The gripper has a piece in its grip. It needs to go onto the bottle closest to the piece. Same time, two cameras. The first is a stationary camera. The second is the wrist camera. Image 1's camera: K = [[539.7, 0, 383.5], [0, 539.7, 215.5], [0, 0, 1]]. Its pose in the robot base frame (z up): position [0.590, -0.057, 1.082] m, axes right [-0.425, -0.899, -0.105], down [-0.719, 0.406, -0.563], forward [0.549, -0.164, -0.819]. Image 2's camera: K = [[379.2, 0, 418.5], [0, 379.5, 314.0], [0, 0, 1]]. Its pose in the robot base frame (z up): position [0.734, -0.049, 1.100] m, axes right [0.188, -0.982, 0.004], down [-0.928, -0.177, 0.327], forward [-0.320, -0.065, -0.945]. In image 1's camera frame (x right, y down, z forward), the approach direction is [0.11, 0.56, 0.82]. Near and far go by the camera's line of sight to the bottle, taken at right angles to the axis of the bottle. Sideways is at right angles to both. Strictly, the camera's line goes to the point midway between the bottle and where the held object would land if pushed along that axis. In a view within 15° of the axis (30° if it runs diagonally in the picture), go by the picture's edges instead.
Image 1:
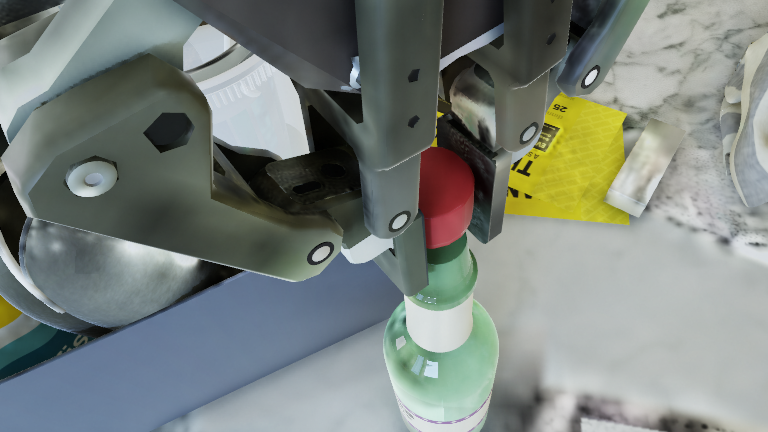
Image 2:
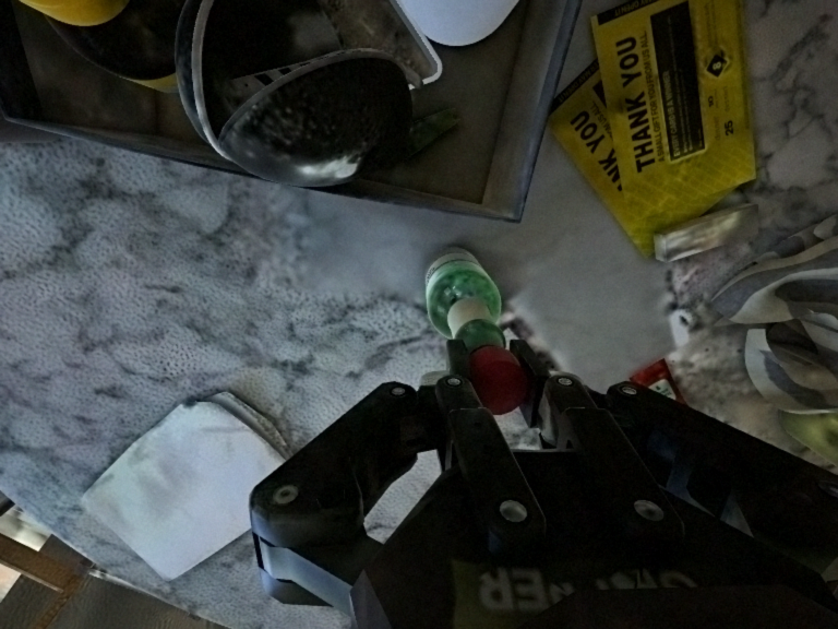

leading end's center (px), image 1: (430, 212)
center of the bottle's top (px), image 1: (436, 238)
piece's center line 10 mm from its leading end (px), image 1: (428, 191)
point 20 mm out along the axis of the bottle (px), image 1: (434, 197)
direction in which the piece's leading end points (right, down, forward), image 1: [0.12, 0.57, 0.82]
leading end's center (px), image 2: (490, 371)
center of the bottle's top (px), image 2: (486, 362)
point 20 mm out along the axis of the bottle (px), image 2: (495, 385)
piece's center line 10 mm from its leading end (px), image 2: (495, 383)
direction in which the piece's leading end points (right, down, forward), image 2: [0.00, -0.32, 0.95]
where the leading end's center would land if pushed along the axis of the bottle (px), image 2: (486, 359)
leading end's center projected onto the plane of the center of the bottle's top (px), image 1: (431, 235)
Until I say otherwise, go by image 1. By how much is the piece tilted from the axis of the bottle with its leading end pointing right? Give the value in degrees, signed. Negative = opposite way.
1
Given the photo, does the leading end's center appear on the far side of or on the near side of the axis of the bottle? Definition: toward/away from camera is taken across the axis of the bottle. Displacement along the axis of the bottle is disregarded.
far side
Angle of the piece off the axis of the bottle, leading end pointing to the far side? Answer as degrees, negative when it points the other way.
0
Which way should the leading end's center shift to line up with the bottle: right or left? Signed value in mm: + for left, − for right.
-1
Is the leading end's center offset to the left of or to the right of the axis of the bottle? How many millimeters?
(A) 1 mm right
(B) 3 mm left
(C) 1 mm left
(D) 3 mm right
C
